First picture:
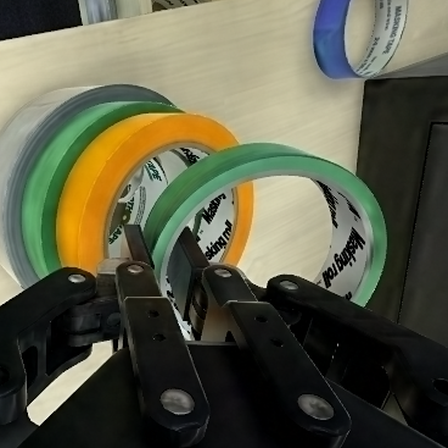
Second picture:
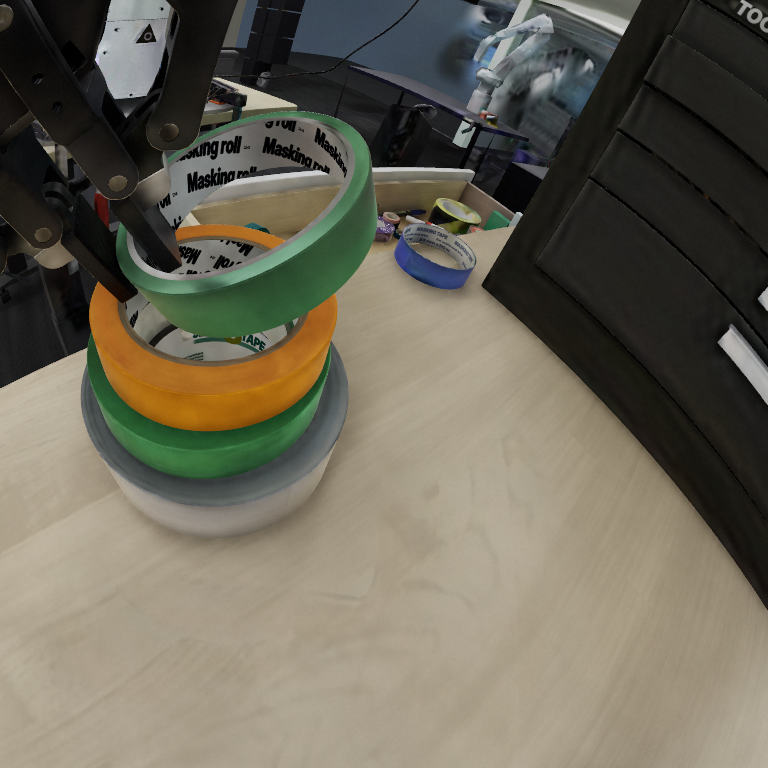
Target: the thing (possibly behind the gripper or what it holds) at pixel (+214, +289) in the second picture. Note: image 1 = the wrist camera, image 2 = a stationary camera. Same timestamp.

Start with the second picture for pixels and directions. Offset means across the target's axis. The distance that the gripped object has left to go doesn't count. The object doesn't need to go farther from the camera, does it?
No, it doesn't.
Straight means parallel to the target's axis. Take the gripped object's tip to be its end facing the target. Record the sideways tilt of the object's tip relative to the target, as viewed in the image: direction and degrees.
Right, 25°
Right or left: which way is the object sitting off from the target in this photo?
right
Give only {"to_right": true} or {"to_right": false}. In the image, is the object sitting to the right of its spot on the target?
{"to_right": true}
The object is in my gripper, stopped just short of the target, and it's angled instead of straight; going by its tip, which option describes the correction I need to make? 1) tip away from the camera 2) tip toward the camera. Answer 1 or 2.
2
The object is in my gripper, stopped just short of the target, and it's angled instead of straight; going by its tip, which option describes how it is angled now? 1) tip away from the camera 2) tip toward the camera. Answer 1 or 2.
1
